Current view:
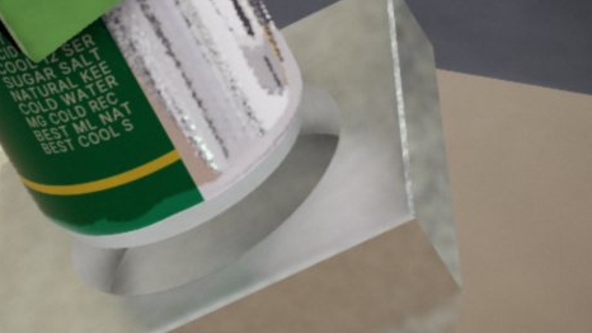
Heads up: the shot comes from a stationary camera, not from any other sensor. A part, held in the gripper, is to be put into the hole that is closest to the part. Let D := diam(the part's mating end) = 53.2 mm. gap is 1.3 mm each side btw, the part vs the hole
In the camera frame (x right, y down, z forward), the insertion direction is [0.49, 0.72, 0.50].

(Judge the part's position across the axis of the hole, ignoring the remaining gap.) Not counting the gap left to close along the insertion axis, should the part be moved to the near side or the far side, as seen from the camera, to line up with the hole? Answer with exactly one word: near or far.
near
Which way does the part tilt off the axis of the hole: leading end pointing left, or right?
left
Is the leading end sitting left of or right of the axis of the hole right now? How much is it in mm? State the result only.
left, 1.0 mm
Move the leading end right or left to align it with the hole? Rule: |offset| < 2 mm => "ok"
ok
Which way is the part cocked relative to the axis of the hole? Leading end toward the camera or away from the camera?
toward
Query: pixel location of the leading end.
[184, 165]
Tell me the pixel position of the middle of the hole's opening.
[204, 185]
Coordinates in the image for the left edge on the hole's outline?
[76, 272]
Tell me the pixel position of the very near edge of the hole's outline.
[249, 250]
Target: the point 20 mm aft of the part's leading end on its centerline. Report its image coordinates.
[134, 77]
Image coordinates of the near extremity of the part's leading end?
[219, 217]
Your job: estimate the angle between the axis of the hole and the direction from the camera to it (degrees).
61°
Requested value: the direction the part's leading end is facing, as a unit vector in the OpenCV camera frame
[0.43, 0.77, 0.47]
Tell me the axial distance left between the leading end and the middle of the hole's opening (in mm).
3.7 mm
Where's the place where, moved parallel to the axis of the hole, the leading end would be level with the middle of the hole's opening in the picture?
[194, 180]
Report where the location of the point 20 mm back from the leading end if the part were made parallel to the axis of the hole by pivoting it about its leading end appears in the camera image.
[128, 83]
